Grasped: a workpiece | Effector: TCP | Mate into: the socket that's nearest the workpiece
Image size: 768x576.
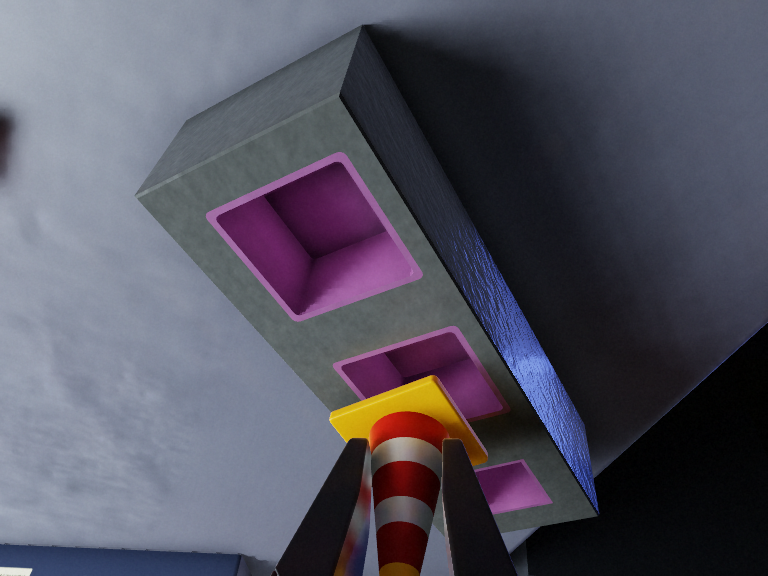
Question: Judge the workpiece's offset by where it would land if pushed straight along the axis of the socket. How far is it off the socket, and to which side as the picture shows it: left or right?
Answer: 2.3 mm to the left
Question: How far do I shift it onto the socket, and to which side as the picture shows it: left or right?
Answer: 2.3 mm to the right
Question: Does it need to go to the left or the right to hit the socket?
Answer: right
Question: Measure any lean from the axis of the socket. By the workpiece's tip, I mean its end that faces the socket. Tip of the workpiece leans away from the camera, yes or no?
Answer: Yes
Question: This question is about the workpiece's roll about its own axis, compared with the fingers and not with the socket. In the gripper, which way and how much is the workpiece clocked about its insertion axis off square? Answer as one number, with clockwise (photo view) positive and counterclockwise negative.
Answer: -25°
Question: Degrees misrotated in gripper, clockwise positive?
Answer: -25°
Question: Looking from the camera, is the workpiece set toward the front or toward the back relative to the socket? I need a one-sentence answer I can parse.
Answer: It is set toward the back.
